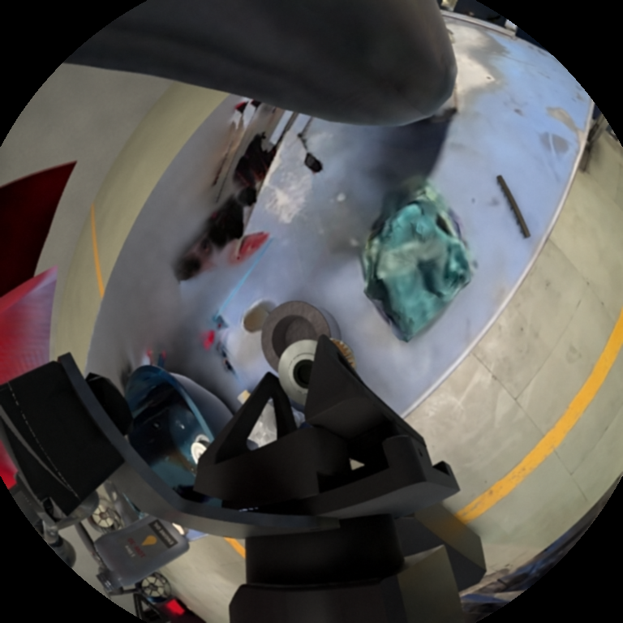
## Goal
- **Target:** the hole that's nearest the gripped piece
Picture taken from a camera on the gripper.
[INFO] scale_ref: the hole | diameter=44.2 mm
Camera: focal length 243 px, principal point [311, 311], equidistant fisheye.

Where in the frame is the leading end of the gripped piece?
[330, 364]

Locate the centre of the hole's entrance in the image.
[293, 340]

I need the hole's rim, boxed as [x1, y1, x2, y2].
[271, 314, 316, 365]

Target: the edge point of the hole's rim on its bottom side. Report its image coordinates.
[297, 365]

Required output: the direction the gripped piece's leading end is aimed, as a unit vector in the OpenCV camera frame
[0.38, 0.08, 0.92]

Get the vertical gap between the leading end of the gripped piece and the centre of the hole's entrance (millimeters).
2.2

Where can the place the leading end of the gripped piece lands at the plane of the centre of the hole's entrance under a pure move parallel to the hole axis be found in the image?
[331, 364]

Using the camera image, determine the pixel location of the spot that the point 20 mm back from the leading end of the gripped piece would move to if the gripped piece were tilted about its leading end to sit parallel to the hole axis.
[322, 367]

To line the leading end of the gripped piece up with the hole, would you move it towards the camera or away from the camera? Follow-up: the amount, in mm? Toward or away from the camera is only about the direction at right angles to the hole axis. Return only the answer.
30.6 mm away

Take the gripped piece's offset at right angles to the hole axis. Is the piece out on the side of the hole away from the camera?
No
